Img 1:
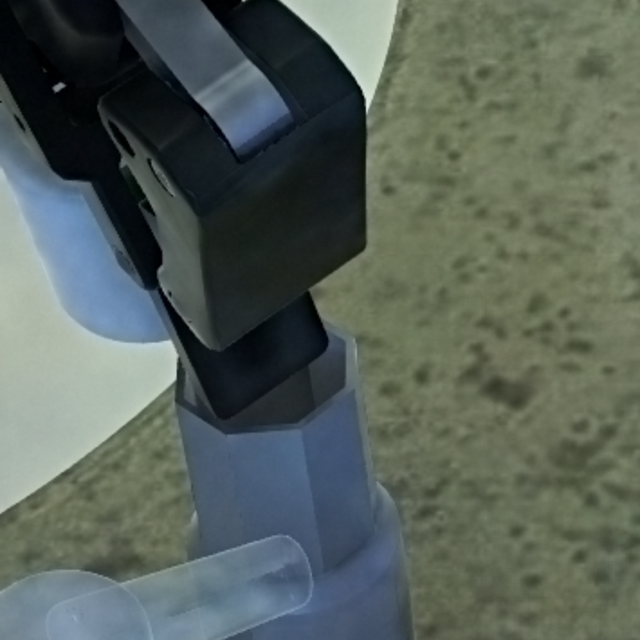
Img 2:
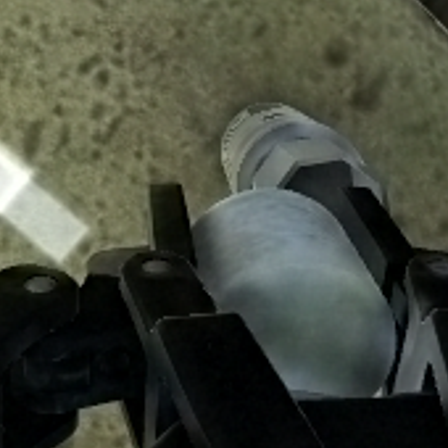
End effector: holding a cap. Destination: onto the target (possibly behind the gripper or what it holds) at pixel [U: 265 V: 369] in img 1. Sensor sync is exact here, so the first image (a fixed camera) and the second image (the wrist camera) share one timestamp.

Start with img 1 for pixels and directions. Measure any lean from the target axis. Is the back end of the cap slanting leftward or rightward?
It slants leftward.
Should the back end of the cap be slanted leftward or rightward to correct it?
It should be slanted rightward.
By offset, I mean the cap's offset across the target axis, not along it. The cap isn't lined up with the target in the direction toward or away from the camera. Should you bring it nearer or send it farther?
Nearer
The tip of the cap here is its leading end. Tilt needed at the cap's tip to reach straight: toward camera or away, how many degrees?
Toward, 7.4°
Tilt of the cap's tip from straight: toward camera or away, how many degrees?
Away, 7.4°
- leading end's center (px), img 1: (161, 260)
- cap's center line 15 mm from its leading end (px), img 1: (136, 198)
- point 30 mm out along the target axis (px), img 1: (240, 224)
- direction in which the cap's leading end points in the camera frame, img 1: [0.16, 0.62, 0.77]
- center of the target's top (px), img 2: (329, 217)
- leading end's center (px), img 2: (263, 263)
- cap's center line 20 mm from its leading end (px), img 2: (280, 310)
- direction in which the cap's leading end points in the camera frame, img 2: [0.03, -0.33, 0.94]
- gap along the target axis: 15.7 mm
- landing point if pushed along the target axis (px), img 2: (256, 245)
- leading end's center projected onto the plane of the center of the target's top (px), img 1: (175, 334)
